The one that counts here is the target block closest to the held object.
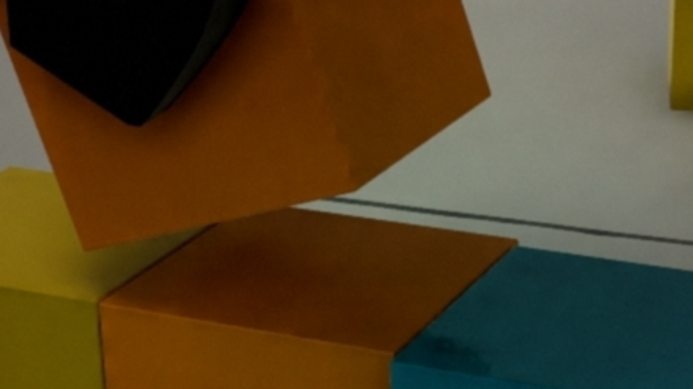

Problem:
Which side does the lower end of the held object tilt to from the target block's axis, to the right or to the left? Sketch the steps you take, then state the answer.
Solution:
Lower end at (293, 172)
10 mm back along its center line: (267, 97)
If it were straight, that would be at (290, 96)
The difference has a component of 23.3 px to the left
At about 8.06 px/mm, that's 23.3 / 8.06 = 2.9 mm
Its upper end leans asin(2.9 / 10) = 17° that way, so its lower end points to the right
So: Right

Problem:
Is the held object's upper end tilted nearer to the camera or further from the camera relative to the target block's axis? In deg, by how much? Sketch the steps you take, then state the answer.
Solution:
If it were straight, the held object would be seen about 71° from end-on
It's seen about 81° from end-on
Its upper end leans 81 - 71 = 10° further from the camera, so its lower end points nearer to the camera
So: 10 degrees further

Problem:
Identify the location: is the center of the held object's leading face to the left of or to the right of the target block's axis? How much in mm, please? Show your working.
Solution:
Lower end at (293, 172), target block at (316, 269)
Gap along the axis ≈ 12.8 mm
Pushed straight on, it lands at (297, 267)
Its miss has a component of 19.0 px to the left
Scale that way ≈ 7.8 px/mm
Offset = 19.0 / 7.8 = 2.4 mm
So: 2.4 mm left
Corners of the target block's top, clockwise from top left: (95, 303), (250, 199), (521, 237), (395, 353)
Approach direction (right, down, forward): [0.02, 0.91, 0.40]
